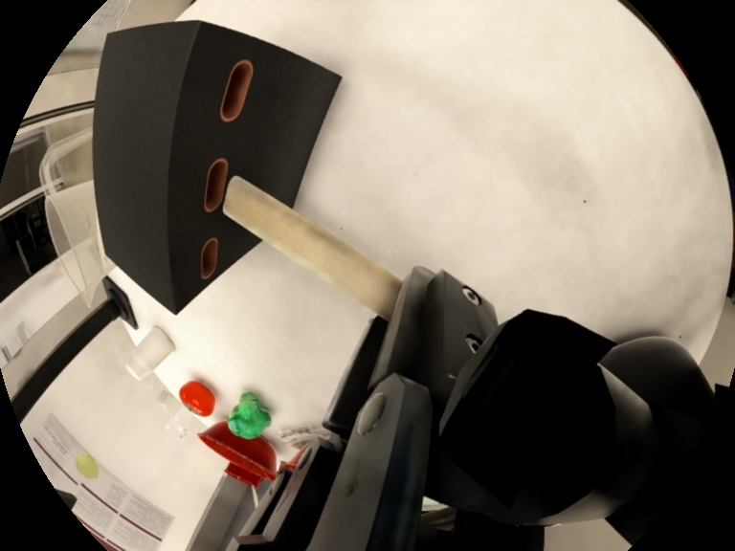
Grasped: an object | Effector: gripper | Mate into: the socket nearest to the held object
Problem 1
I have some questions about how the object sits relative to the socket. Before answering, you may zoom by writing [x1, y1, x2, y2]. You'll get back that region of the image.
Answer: [170, 70, 400, 300]
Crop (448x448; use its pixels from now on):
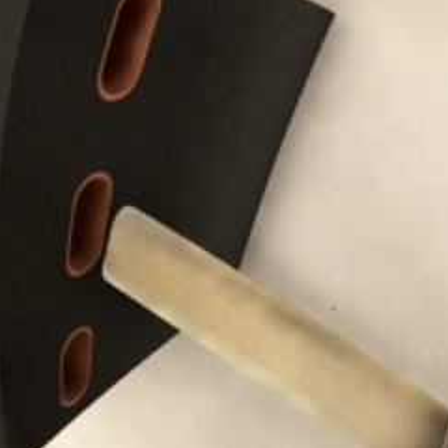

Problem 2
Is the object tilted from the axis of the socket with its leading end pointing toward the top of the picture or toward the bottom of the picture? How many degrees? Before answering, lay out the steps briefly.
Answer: Leading end at (114, 241)
50 mm back along its center line: (393, 422)
If it were straight, that would be at (412, 390)
The difference has a component of 37.8 px toward the bottom of the picture
At about 7.32 px/mm, that's 37.8 / 7.32 = 5.2 mm
Its rear end leans asin(5.2 / 50) = 6° that way, so its leading end points toward the top of the picture
=> up, 6°

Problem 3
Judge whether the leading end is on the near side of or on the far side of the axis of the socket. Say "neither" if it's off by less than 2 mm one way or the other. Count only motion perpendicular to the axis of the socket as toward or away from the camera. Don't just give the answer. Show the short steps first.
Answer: Leading end at (114, 241), socket at (88, 225)
Gap along the axis ≈ 3.3 mm
Pushed straight in, it lands at (99, 233)
Its miss has a component of 13.1 px to the far side
Scale that way ≈ 3.57 px/mm
Offset = 13.1 / 3.57 = 3.7 mm
=> far side
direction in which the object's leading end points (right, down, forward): [-0.84, -0.54, -0.05]
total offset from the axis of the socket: 3.7 mm
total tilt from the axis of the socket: 6°
